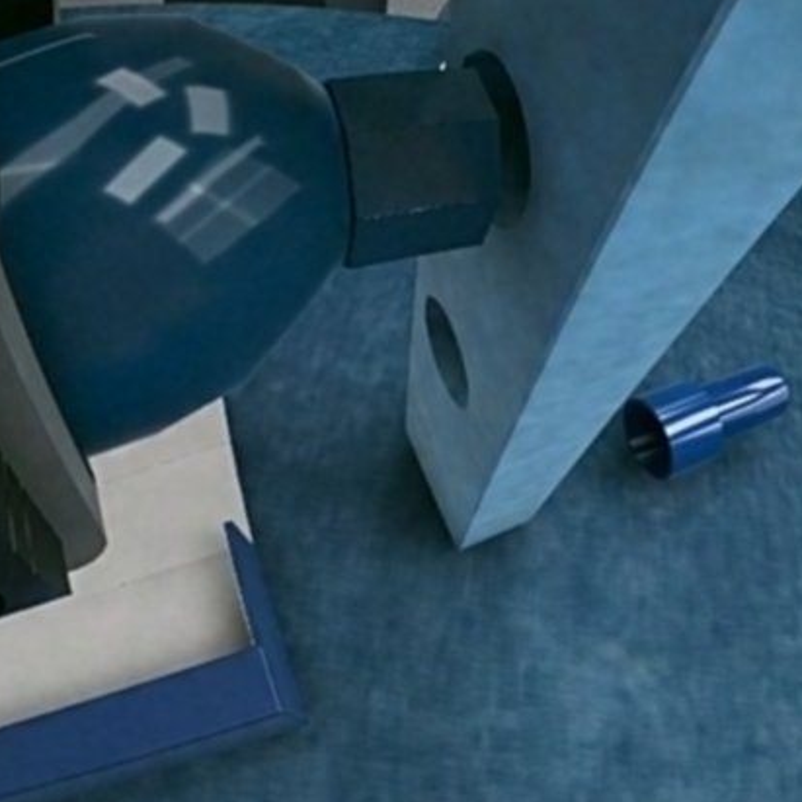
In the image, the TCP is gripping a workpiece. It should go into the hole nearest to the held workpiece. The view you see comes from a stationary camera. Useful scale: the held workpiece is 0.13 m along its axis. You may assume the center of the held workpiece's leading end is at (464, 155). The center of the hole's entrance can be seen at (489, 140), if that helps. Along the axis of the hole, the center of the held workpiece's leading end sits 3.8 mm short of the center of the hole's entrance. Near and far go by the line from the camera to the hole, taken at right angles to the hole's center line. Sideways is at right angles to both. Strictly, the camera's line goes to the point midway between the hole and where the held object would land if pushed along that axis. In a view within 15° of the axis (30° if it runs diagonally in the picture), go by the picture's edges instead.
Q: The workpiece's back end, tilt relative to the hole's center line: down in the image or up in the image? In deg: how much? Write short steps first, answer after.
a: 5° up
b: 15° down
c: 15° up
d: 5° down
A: Leading end at (464, 155)
30 mm back along its center line: (199, 203)
If it were straight, that would be at (205, 228)
The difference has a component of 25.5 px up in the image
At about 9.41 px/mm, that's 25.5 / 9.41 = 2.7 mm
Its back end leans asin(2.7 / 30) = 5° that way, so its leading end points down in the image
Final answer: a
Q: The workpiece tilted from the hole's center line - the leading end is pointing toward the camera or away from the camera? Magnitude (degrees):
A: away, 4°
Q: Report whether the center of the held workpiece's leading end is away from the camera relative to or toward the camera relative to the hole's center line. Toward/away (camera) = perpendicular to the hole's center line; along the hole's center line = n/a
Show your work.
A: Leading end at (464, 155), hole at (489, 140)
Gap along the axis ≈ 3.8 mm
Pushed straight in, it lands at (495, 149)
Its miss has a component of 5.0 px toward the camera
Scale that way ≈ 3.03 px/mm
Offset = 5.0 / 3.03 = 1.7 mm
Final answer: toward
